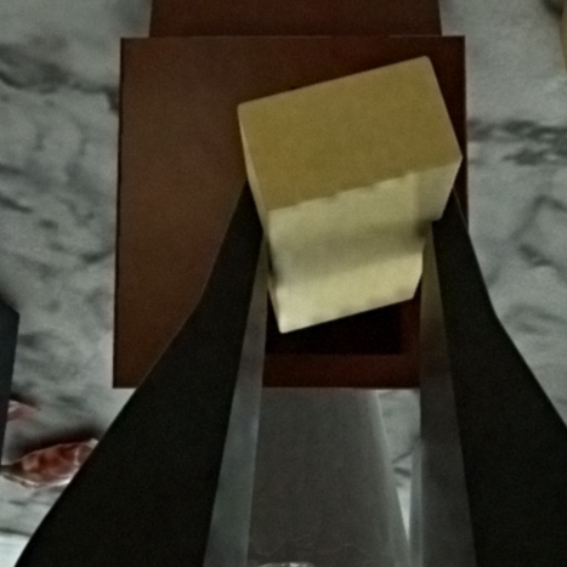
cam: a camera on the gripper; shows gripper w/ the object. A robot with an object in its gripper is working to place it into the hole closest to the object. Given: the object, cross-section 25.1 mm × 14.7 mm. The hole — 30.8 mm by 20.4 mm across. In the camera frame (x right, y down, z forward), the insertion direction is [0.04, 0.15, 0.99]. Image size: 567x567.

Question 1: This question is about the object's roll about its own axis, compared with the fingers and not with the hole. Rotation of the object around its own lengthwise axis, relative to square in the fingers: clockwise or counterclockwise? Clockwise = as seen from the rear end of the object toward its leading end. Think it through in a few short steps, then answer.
Across its leading end, its midline runs from (270, 296) to (402, 260)
Square in the fingers, that would run from (267, 275) to (405, 281)
So it's rolled about 18° counterclockwise
So: Counterclockwise

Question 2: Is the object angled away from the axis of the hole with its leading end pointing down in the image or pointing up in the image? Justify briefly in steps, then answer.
Leading end at (336, 278)
50 mm back along its center line: (343, 192)
If it were straight, that would be at (342, 245)
The difference has a component of 54.0 px up in the image
At about 6.98 px/mm, that's 54.0 / 6.98 = 7.7 mm
Its rear end leans asin(7.7 / 50) = 9° that way, so its leading end points down in the image
So: Down

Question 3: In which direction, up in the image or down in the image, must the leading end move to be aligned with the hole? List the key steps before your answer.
Leading end at (336, 278), hole at (328, 298)
Gap along the axis ≈ 5.3 mm
Pushed straight in, it lands at (336, 281)
Its miss has a component of 17.8 px up in the image
Scale that way ≈ 5.35 px/mm
Offset = 17.8 / 5.35 = 3.3 mm
So: Down

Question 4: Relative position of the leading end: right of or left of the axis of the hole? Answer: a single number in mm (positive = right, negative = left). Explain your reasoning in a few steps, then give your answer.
Leading end at (336, 278), hole at (328, 298)
Gap along the axis ≈ 5.3 mm
Pushed straight in, it lands at (336, 281)
Its miss has a component of 7.8 px right
Scale that way ≈ 5.36 px/mm
Offset = 7.8 / 5.36 = 1.5 mm
So: 1.5

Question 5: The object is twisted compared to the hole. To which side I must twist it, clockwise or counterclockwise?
Clockwise

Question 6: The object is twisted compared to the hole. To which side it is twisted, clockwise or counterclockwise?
Counterclockwise

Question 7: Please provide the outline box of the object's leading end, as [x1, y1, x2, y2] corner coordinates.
[259, 223, 414, 334]

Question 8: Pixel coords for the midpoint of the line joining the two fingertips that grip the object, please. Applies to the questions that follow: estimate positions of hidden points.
(354, 197)

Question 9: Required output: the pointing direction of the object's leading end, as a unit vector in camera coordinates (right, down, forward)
[0.03, 0.30, 0.95]

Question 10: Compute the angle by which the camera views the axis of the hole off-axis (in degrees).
4 degrees

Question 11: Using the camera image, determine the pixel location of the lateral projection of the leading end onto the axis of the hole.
(328, 296)
